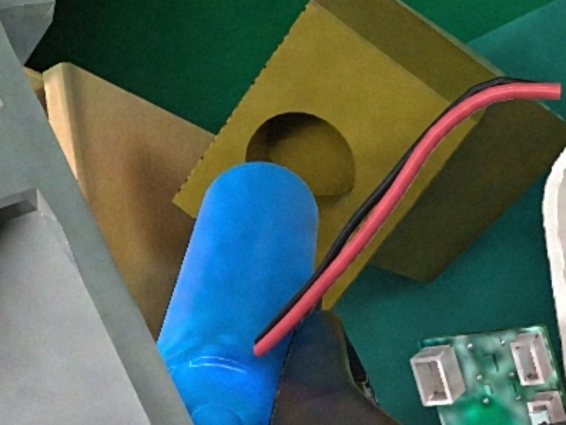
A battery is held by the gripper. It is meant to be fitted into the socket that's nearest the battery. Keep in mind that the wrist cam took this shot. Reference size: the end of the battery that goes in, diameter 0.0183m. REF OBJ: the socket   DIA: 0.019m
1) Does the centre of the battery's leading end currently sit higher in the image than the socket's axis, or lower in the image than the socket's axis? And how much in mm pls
lower, 2 mm
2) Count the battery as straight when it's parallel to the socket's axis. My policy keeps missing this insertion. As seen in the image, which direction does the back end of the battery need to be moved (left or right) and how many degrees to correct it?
Left, 14 degrees
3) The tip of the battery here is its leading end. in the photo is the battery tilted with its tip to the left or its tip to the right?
left
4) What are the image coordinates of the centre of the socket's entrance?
(300, 166)
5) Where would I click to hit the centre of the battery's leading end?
(260, 214)
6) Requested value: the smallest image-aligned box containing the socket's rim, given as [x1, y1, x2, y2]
[245, 112, 355, 219]
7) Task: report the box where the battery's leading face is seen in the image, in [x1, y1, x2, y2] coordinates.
[201, 159, 318, 268]
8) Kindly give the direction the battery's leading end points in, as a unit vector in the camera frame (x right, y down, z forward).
[0.02, -0.30, 0.95]
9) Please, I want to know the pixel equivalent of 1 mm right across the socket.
5.8
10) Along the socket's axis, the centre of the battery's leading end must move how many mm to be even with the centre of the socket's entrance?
18 mm
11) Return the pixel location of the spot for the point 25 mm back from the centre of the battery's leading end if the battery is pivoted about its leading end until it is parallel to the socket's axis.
(204, 281)
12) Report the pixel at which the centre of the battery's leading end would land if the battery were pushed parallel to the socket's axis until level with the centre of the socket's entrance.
(294, 174)
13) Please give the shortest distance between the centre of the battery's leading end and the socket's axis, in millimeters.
2 mm
